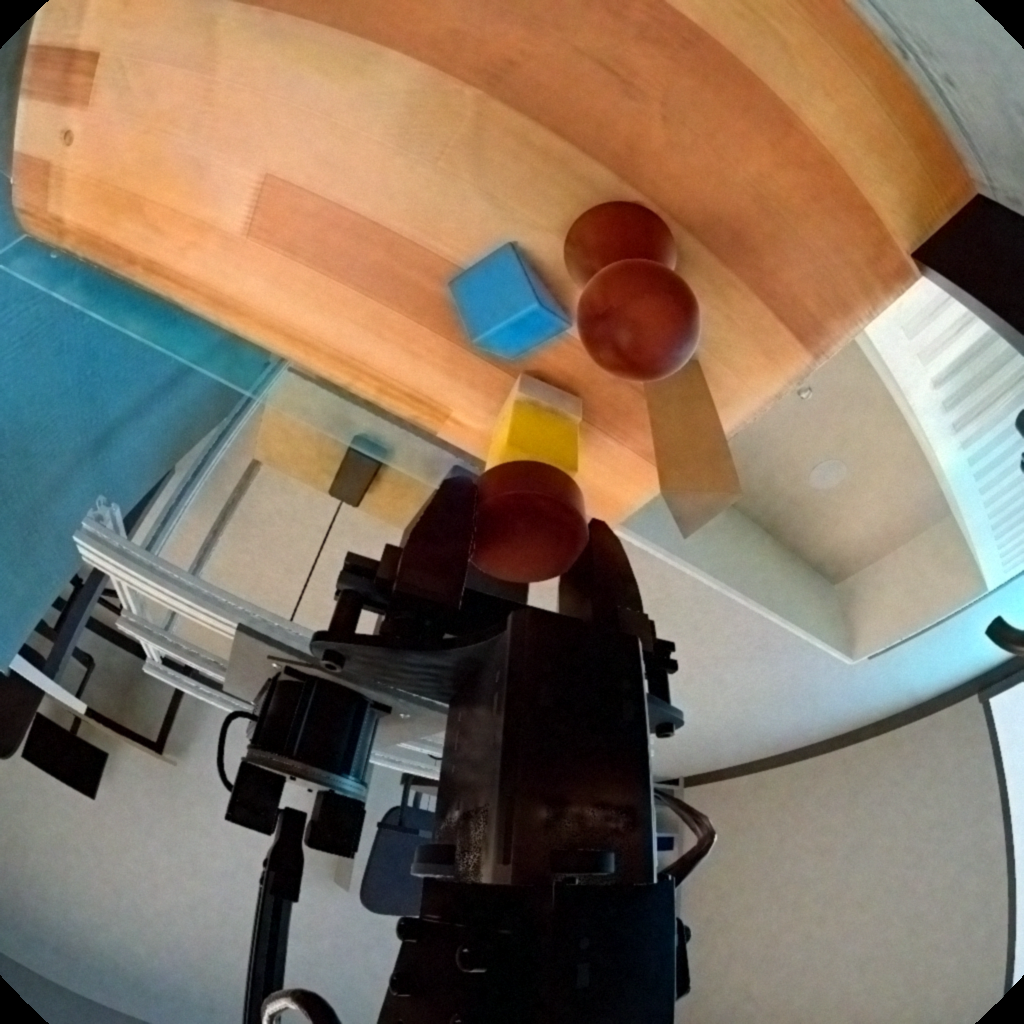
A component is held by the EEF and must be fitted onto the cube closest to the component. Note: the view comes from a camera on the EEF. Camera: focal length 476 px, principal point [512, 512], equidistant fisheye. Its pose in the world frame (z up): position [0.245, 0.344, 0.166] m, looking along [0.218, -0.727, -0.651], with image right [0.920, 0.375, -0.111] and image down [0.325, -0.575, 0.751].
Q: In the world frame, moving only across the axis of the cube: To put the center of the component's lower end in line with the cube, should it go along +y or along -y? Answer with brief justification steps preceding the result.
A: Move right ≈ -0.3 mm, along [0.95, 0.32, 0.00]
Move to the far side ≈ 4.7 mm, along [0.32, -0.95, 0.00]
y: -0.3 × 0.32 + 4.7 × -0.95 = -4.6 mm
Final answer: -y
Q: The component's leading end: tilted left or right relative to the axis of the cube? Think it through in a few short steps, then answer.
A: Leading end at [525, 508]
10 mm back along its center line: [524, 528]
If it were straight, that would be at [522, 531]
The difference has a component of 1.9 px right
At about 3.07 px/mm, that's 1.9 / 3.07 = 0.6 mm
Its rear end leans asin(0.6 / 10) = 3° that way, so its leading end points left
Final answer: left
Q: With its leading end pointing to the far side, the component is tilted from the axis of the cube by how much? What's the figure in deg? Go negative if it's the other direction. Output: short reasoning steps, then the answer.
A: If it were straight, the component would be seen about 49° from end-on
It's seen about 40° from end-on
Its rear end leans 49 - 40 = 9° to the near side, so its leading end points to the far side
Final answer: 9
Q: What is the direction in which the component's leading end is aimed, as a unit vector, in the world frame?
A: [-0.01, -0.16, -0.99]
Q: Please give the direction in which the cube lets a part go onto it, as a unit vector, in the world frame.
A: [0.00, 0.00, -1.00]
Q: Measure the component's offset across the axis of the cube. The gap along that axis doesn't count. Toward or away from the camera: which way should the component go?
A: Away from the camera
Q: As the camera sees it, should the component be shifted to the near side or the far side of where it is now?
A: the far side
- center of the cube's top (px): [527, 483]
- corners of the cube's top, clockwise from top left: [506, 444], [579, 472], [545, 517], [478, 494]
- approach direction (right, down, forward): [0.11, -0.75, 0.65]
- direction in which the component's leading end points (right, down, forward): [0.04, -0.65, 0.76]
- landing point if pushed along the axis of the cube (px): [529, 474]
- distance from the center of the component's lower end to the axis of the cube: 4.8 mm
